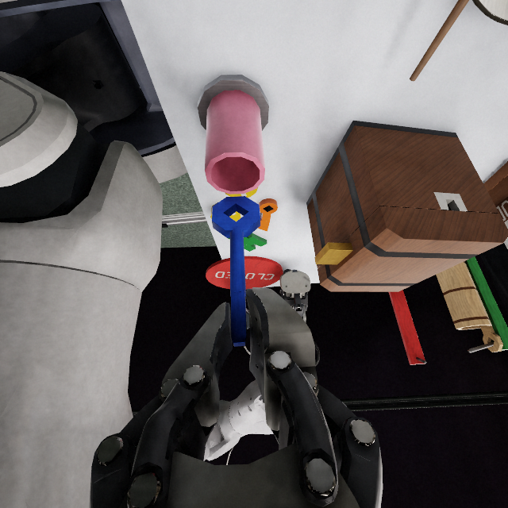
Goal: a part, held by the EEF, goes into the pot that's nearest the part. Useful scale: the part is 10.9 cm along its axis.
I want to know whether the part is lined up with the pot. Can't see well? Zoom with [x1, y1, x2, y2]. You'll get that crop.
[120, 80, 410, 370]
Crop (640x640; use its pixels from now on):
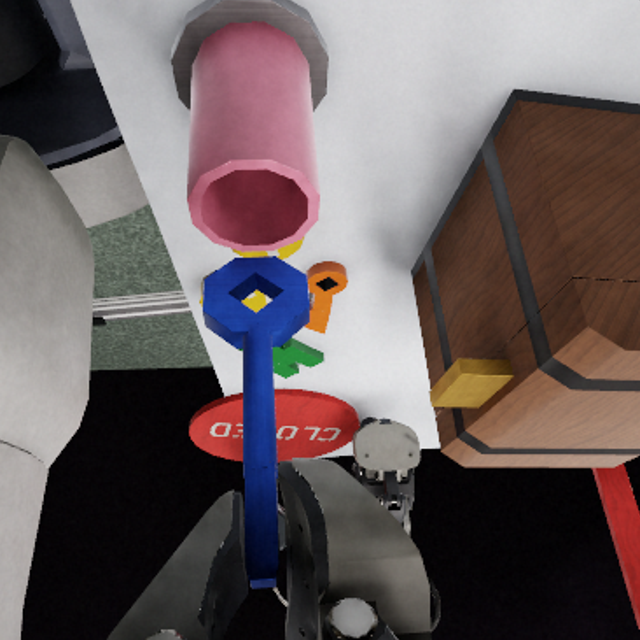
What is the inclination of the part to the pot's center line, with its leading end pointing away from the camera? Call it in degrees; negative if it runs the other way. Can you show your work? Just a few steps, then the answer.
Leading end at [255, 265]
50 mm back along its center line: [258, 381]
If it were straight, that would be at [259, 397]
The difference has a component of 13.6 px toward the camera
At about 1.42 px/mm, that's 13.6 / 1.42 = 9.6 mm
Its back end leans asin(9.6 / 50) = 11° that way, so its leading end points away from the camera
Answer: 11
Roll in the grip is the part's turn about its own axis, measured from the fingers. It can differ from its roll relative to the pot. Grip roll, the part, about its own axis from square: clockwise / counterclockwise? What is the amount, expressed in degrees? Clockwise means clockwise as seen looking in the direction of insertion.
Clockwise, 1°
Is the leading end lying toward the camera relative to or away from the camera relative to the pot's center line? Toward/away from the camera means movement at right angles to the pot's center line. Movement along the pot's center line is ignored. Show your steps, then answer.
Leading end at [255, 265], pot at [254, 210]
Gap along the axis ≈ 20.9 mm
Pushed straight in, it lands at [254, 218]
Its miss has a component of 7.9 px away from the camera
Scale that way ≈ 1.96 px/mm
Offset = 7.9 / 1.96 = 4.0 mm
Answer: Away
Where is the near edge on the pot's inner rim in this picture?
[253, 167]
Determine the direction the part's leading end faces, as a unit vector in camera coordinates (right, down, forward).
[-0.06, -0.80, 0.60]
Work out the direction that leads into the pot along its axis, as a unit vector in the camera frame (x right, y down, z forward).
[-0.05, -0.90, 0.43]
